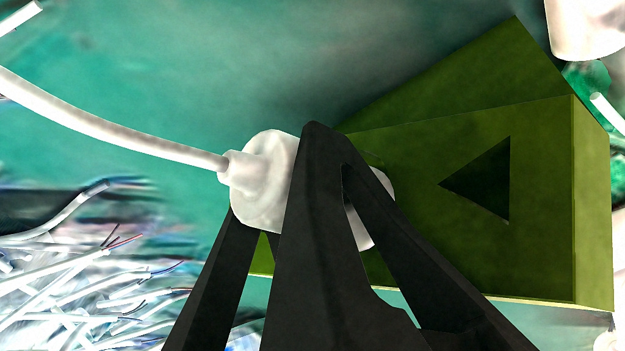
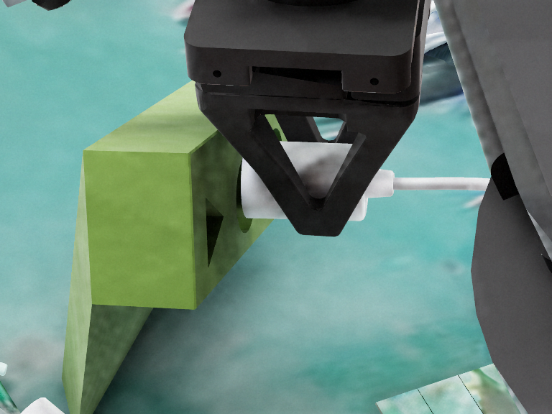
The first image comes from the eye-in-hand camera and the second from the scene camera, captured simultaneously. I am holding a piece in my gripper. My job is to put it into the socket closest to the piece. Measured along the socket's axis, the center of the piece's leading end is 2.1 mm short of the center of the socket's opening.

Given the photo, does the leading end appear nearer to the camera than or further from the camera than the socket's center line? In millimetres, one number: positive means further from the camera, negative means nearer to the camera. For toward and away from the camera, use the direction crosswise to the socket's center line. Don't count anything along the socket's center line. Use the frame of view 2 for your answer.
-7.0

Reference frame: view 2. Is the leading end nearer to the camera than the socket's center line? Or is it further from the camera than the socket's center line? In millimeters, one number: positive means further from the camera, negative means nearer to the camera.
-7.0

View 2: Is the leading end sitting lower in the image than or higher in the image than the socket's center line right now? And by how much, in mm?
5.1 mm higher

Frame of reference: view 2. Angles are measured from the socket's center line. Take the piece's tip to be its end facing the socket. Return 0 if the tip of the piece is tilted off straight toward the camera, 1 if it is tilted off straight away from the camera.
0

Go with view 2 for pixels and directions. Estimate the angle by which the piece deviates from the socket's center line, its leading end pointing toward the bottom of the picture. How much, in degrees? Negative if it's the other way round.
+0.1

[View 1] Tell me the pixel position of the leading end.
(361, 208)

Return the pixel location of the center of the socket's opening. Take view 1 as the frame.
(353, 190)

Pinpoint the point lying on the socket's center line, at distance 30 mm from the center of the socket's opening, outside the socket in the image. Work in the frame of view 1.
(287, 166)

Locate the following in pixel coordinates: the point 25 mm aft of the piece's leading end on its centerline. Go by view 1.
(301, 189)

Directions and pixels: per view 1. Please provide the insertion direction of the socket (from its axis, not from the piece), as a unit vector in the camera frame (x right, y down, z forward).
[0.68, 0.25, 0.69]

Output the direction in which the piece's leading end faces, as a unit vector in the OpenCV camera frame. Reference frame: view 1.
[0.73, 0.26, 0.63]

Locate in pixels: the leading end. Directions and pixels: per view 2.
(247, 179)

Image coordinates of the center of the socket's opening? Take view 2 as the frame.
(246, 193)

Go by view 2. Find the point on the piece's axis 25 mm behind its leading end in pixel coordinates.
(319, 181)

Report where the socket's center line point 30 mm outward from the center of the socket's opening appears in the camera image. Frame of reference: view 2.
(330, 196)

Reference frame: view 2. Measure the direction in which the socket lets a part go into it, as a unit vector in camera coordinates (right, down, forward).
[-0.97, -0.04, 0.23]

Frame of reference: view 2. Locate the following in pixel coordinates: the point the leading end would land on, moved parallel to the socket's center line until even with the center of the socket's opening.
(241, 178)

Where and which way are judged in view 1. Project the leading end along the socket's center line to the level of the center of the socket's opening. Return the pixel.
(365, 210)

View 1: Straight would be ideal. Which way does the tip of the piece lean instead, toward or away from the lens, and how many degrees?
Toward the lens, 4.6°
